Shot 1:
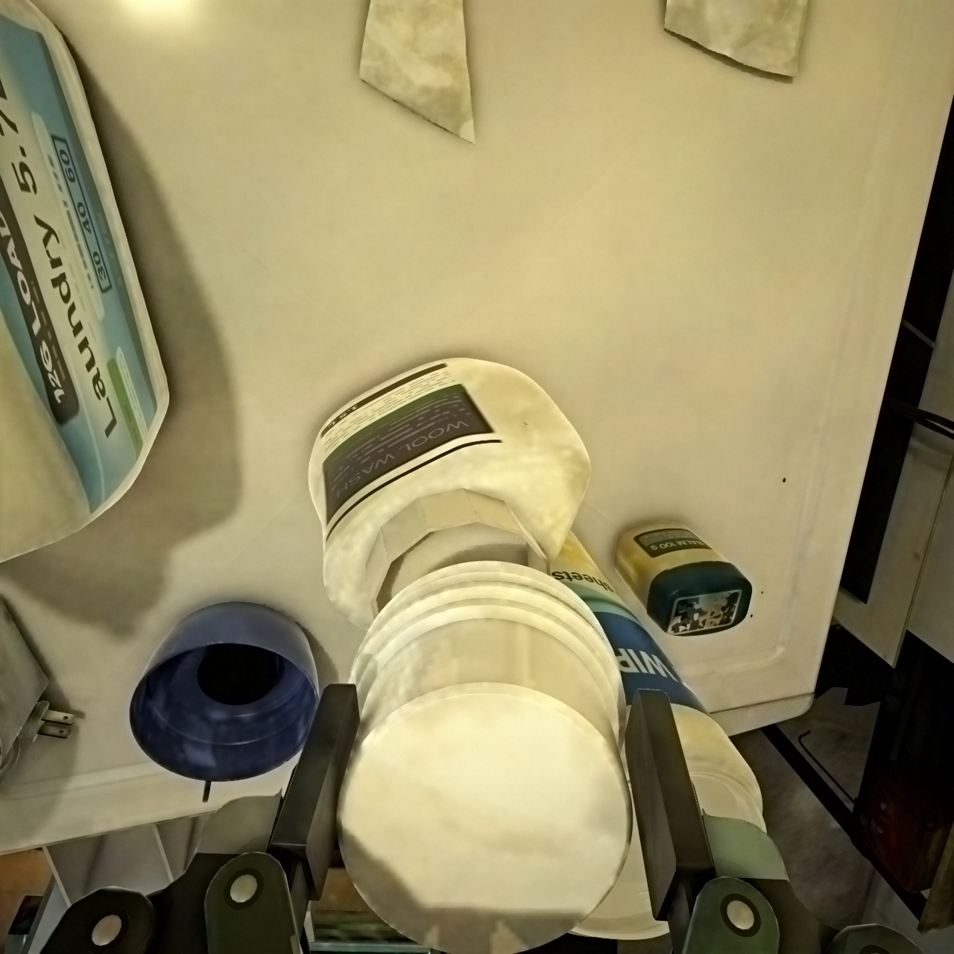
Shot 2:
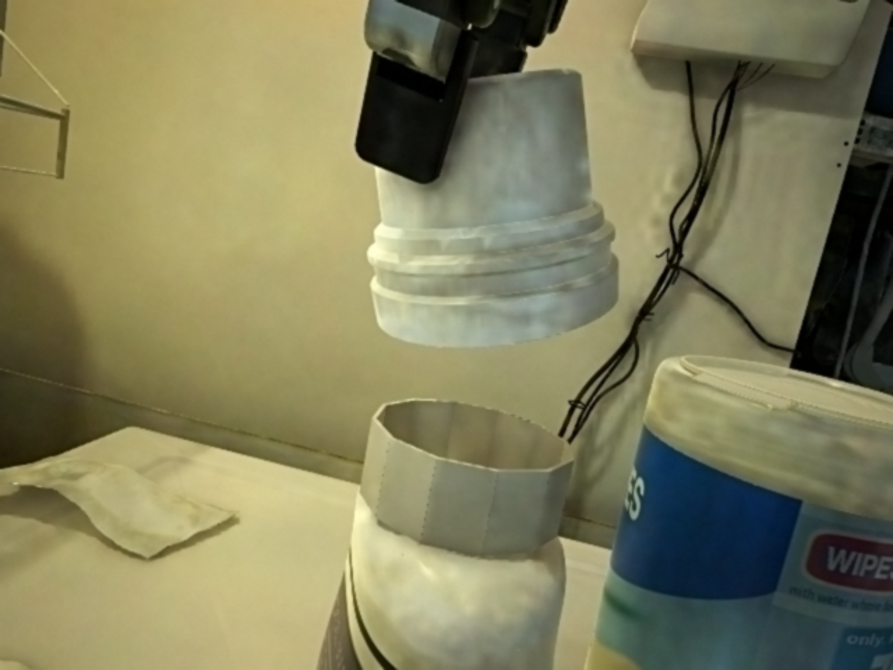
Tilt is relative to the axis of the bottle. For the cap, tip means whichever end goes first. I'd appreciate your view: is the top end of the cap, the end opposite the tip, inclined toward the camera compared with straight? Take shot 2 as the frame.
Yes
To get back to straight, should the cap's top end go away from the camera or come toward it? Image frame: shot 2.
Away
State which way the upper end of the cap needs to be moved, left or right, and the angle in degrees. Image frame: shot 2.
Right, 16 degrees
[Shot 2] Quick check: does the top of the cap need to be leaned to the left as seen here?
No.
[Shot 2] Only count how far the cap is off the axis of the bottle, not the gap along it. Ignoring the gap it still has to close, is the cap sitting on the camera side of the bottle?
Yes
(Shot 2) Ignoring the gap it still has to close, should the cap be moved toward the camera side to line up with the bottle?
No
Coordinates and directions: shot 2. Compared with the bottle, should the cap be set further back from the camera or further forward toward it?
Further back
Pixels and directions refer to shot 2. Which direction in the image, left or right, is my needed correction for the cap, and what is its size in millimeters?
Right, 0.8 mm
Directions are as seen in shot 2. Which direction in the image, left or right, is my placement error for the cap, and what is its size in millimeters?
Left, 0.8 mm
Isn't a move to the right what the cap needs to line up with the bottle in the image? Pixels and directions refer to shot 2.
Yes
